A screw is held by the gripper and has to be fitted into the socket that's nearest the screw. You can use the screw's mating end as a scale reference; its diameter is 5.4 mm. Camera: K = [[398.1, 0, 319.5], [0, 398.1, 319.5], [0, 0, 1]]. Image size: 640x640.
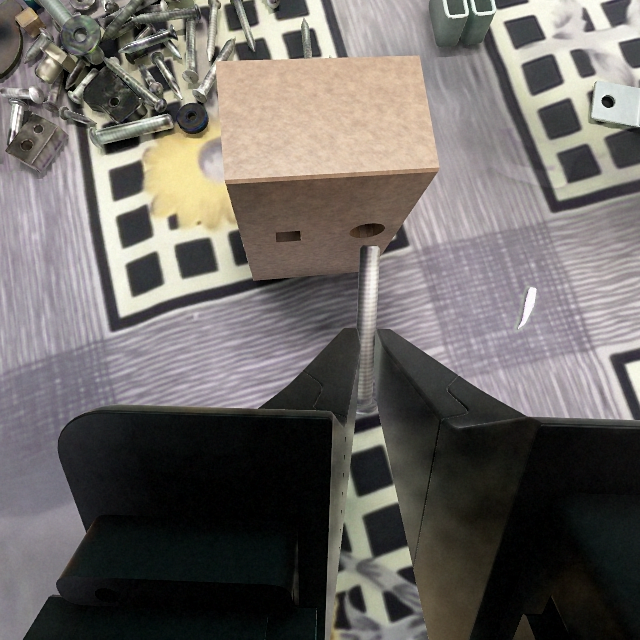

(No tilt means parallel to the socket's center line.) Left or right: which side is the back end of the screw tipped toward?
Left
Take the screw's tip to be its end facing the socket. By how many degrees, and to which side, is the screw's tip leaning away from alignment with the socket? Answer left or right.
11 degrees, right
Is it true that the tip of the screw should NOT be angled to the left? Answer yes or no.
no
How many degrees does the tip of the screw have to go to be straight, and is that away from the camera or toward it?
23°, away from the camera
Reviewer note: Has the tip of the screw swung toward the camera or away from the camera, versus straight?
The tip has swung 23° toward the camera.
